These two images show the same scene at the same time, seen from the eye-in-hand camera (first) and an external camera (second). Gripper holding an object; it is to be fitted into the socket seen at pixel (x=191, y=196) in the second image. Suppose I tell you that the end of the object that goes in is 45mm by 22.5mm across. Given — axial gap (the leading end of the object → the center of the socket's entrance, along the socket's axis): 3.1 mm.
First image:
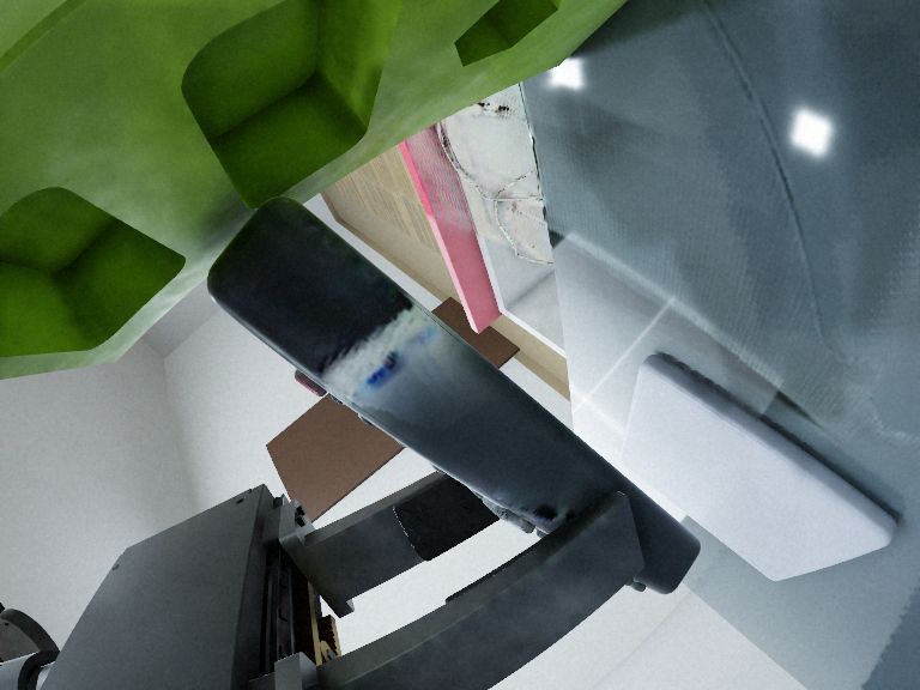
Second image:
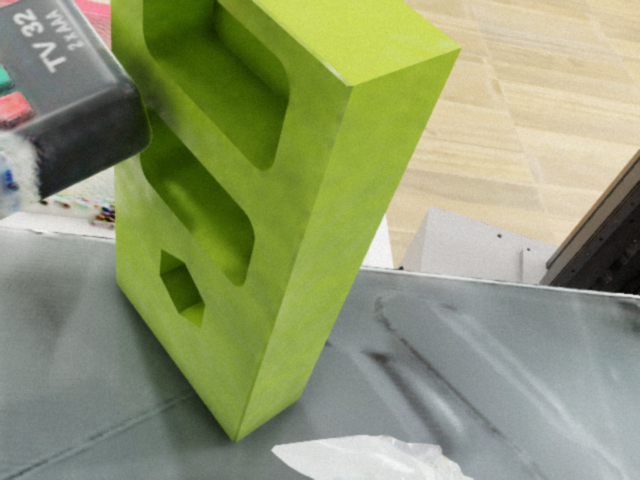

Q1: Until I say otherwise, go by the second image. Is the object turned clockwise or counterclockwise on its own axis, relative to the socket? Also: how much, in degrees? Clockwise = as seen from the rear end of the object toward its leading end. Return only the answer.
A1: clockwise, 1 degree
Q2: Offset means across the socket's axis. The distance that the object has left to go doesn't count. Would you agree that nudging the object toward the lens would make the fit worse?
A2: No
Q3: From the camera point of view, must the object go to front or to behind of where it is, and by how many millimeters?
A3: To front, 9.9 mm
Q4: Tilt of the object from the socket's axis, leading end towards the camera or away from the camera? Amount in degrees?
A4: towards, 13 degrees
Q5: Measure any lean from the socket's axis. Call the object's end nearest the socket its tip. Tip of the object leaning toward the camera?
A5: Yes
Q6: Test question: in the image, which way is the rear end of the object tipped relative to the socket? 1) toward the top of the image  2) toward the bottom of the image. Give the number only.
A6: 2
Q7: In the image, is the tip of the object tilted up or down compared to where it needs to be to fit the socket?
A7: up
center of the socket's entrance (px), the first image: (304, 115)
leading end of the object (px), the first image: (249, 250)
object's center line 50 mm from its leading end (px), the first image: (425, 390)
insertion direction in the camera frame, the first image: [-0.58, -0.79, -0.21]
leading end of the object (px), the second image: (112, 63)
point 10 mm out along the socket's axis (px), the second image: (157, 210)
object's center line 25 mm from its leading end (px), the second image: (15, 105)
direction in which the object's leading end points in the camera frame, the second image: [0.82, -0.48, 0.32]
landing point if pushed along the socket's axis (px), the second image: (123, 61)
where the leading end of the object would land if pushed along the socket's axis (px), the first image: (241, 239)
